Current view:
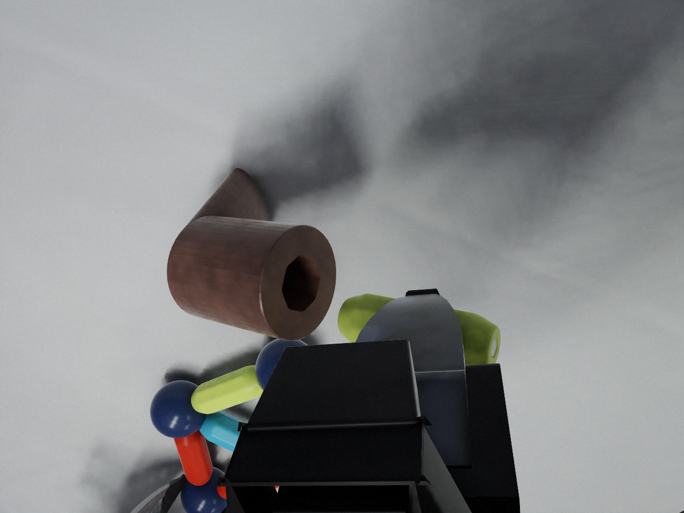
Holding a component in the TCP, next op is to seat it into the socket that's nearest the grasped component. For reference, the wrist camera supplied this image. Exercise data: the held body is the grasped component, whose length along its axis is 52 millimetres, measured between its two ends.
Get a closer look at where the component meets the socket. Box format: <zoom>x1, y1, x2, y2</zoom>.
<zoom>230, 110, 590, 470</zoom>
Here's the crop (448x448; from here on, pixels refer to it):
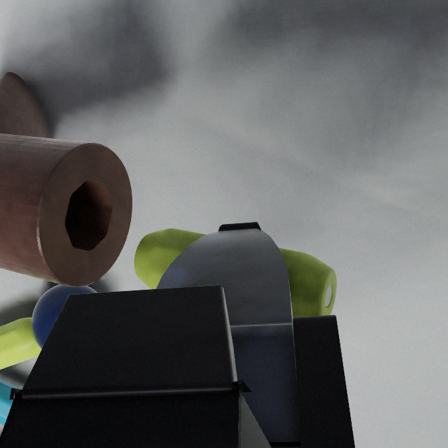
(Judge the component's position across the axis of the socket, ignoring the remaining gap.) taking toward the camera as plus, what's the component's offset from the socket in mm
-5 mm
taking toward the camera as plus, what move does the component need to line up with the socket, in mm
+5 mm
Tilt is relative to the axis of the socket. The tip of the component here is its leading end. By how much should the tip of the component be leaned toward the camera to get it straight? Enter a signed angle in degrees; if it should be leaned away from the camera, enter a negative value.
-4°
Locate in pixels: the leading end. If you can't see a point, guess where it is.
[146, 256]
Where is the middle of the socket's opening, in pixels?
[89, 215]
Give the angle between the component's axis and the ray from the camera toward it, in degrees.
60 degrees
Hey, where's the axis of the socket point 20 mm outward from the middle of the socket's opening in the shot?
[145, 225]
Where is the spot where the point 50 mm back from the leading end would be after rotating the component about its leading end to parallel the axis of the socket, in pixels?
[316, 293]
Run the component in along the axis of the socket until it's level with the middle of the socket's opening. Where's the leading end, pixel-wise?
[95, 245]
